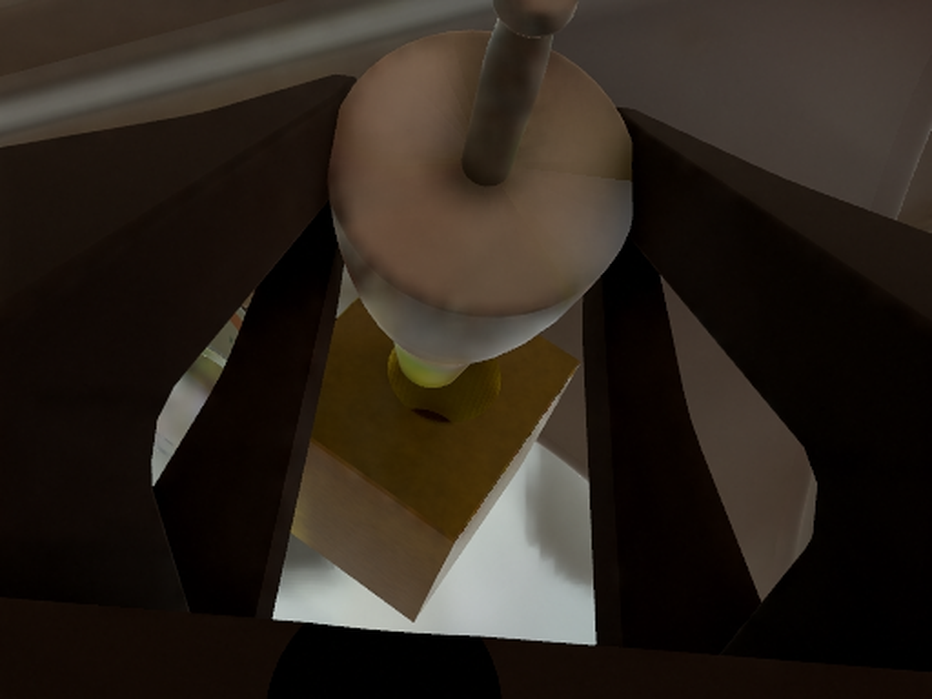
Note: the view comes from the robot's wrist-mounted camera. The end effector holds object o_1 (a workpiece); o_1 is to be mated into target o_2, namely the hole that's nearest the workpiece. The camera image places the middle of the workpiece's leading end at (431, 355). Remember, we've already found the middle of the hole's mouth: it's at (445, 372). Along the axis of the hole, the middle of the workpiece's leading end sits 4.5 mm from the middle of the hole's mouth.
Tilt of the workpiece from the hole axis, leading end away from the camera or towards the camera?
away
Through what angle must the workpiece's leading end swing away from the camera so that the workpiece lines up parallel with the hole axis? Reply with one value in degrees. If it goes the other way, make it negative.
-19
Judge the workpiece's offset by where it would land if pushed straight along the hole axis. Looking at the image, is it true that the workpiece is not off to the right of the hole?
Yes
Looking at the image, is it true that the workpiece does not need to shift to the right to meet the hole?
No
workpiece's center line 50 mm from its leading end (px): (463, 244)
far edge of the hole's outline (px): (458, 327)
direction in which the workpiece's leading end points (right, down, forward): [-0.11, 0.26, 0.96]
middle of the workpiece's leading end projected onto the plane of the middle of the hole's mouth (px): (427, 369)
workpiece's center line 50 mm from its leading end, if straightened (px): (493, 139)
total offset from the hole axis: 3 mm
